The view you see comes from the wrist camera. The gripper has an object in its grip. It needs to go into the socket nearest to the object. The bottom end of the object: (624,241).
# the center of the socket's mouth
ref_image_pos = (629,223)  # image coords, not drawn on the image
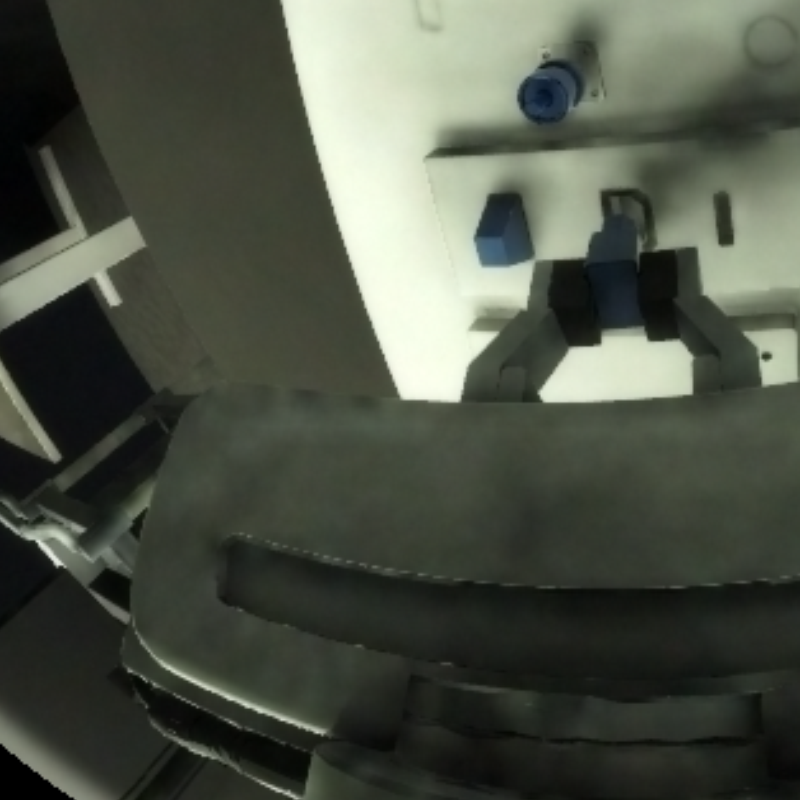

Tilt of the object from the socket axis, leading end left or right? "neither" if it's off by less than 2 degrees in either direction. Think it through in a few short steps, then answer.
Leading end at (624,241)
20 mm back along its center line: (619,284)
If it were straight, that would be at (608,279)
The difference has a component of 12.1 px right
At about 4.02 px/mm, that's 12.1 / 4.02 = 3.0 mm
Its tail end leans asin(3.0 / 20) = 9° that way, so its leading end points left
=> Left
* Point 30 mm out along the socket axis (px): (606,278)
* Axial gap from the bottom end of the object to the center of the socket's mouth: 10.6 mm
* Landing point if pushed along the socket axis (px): (631,223)
